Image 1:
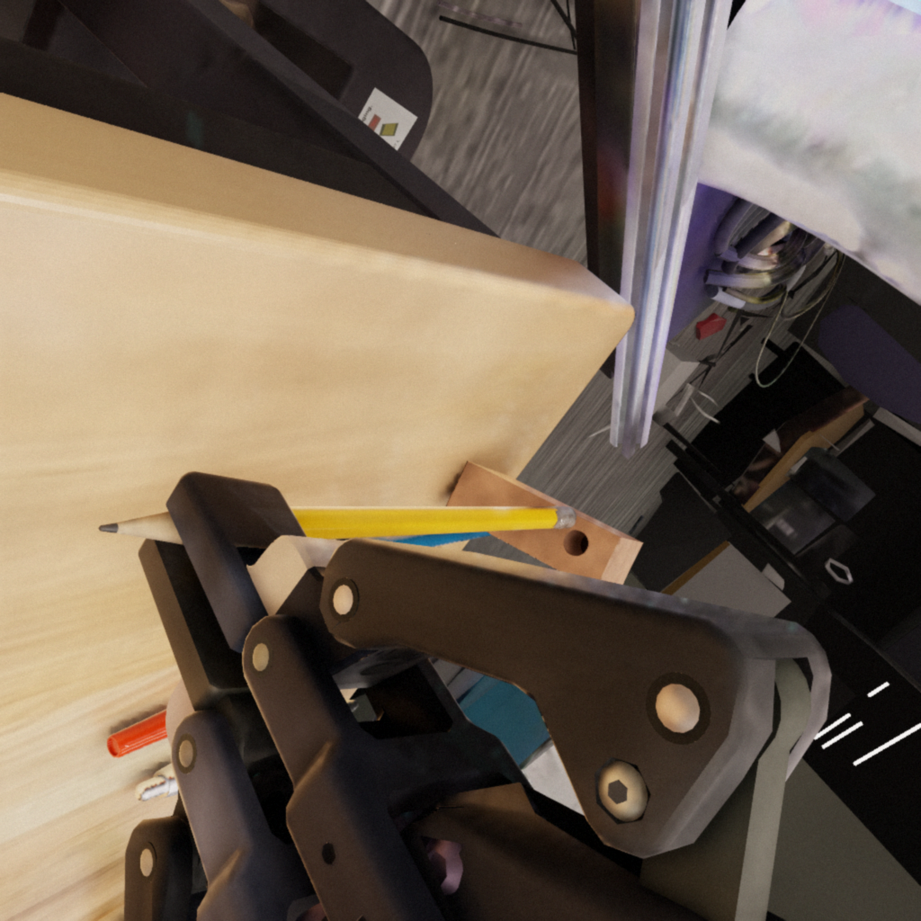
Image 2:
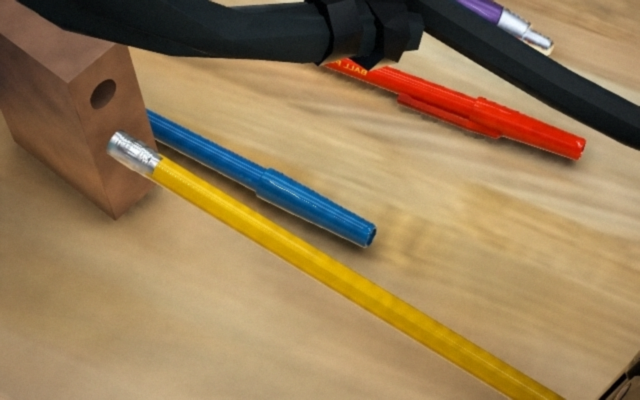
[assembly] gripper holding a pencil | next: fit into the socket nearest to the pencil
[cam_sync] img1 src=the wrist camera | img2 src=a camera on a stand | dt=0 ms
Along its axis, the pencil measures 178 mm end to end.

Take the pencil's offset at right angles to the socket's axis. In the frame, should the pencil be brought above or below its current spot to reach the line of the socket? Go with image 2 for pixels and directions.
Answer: Above
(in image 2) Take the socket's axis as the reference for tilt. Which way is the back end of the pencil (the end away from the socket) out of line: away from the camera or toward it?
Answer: Away from the camera
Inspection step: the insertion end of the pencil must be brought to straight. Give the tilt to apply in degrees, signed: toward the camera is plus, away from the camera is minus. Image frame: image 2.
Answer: -10.7°
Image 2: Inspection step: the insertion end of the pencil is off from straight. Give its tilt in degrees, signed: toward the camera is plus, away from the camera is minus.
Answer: 10.7°
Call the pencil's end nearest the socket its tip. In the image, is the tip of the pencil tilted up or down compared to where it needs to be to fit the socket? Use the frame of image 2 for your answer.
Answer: down
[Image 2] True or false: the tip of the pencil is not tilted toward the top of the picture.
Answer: True
